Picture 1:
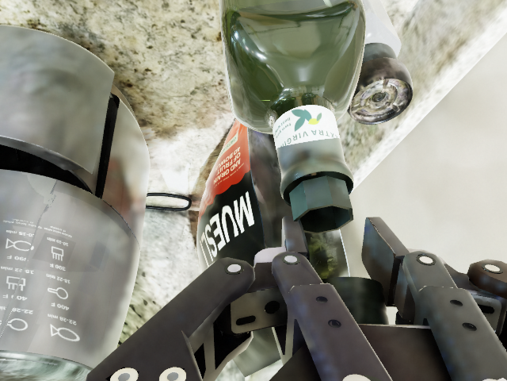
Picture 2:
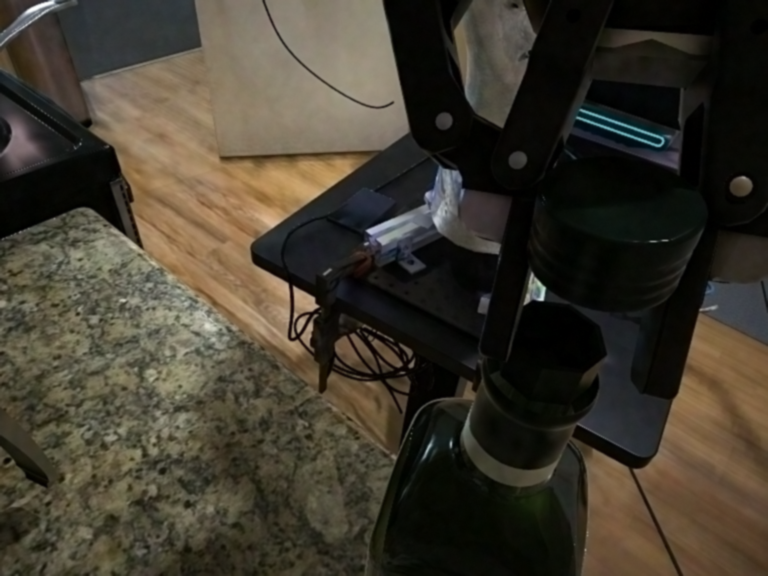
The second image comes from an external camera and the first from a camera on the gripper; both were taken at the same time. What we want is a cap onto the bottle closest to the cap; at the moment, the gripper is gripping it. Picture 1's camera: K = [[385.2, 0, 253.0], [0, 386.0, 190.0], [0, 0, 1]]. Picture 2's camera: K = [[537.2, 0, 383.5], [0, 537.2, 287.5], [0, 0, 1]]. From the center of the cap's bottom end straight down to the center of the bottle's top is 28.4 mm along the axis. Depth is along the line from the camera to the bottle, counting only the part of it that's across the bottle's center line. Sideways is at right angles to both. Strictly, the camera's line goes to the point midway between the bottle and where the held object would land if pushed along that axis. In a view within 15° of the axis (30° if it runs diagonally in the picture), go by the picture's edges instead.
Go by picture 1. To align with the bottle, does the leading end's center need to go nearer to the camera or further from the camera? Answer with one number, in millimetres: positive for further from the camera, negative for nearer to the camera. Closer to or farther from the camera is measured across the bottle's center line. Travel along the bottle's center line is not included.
-4
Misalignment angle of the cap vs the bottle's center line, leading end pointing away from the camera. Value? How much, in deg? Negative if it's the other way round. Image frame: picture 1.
-1
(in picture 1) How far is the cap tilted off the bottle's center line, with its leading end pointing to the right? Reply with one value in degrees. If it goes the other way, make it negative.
6
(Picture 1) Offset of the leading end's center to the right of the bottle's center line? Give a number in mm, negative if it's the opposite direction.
1
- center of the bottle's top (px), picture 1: (324, 220)
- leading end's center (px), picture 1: (340, 289)
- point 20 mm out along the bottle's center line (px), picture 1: (333, 265)
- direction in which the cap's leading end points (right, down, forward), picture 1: [0.01, -0.86, 0.51]
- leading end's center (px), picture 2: (599, 261)
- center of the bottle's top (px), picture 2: (557, 334)
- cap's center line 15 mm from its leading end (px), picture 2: (618, 203)
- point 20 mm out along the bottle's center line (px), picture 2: (582, 277)
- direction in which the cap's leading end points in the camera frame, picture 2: [0.04, 0.72, 0.69]
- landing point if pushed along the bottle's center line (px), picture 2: (561, 346)
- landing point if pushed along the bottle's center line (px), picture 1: (326, 224)
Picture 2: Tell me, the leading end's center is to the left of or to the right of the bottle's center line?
right
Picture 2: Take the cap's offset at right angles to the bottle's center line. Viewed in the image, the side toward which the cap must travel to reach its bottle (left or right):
Left
